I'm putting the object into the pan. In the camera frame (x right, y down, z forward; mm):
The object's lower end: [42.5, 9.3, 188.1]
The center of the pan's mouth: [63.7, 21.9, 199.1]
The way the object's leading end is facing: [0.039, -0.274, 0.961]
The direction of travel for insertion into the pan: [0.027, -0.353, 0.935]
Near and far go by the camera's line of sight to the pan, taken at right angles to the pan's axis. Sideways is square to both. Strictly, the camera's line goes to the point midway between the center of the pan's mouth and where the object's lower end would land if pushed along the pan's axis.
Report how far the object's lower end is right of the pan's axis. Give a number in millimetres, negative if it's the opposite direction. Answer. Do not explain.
-10
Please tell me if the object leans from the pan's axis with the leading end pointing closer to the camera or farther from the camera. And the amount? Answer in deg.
5° farther
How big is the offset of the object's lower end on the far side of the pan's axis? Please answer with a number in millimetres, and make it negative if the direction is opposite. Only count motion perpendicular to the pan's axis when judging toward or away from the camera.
-24
